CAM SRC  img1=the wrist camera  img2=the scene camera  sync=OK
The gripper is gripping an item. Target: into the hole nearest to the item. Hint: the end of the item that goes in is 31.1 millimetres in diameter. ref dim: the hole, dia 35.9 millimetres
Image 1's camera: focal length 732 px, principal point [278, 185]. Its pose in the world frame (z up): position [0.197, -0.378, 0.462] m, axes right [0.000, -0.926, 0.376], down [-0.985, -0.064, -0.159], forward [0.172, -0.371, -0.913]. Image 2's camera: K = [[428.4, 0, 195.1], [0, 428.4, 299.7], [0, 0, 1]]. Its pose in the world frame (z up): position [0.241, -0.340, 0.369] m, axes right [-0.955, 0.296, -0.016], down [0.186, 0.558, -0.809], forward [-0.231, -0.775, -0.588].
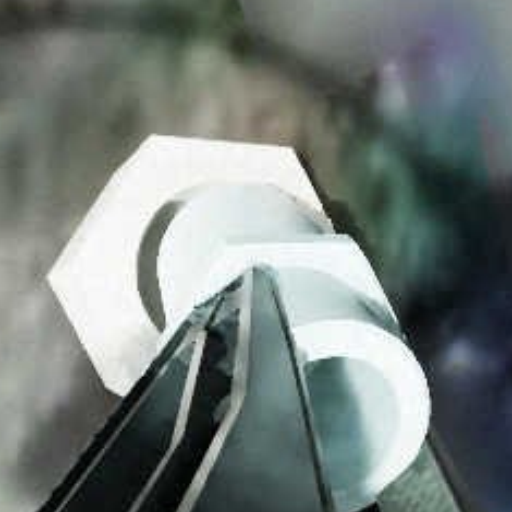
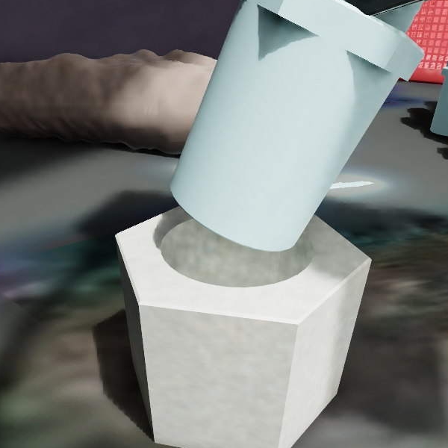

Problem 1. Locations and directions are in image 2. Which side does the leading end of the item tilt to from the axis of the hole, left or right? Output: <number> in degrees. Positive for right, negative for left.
-23.1
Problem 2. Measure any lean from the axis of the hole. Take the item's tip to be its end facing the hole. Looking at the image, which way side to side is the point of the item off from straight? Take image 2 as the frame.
Left
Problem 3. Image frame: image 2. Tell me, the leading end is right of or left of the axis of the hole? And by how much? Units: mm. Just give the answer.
left, 1 mm
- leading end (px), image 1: [239, 262]
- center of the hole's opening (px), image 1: [223, 268]
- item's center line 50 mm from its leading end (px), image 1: [305, 382]
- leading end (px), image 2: [234, 210]
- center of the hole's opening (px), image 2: [236, 244]
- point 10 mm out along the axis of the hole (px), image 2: [238, 205]
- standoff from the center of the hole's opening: 9 mm
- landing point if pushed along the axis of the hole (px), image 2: [232, 244]
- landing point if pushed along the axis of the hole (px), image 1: [225, 265]
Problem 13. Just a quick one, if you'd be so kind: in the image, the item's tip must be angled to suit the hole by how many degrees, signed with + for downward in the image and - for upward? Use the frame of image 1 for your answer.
+19.4°
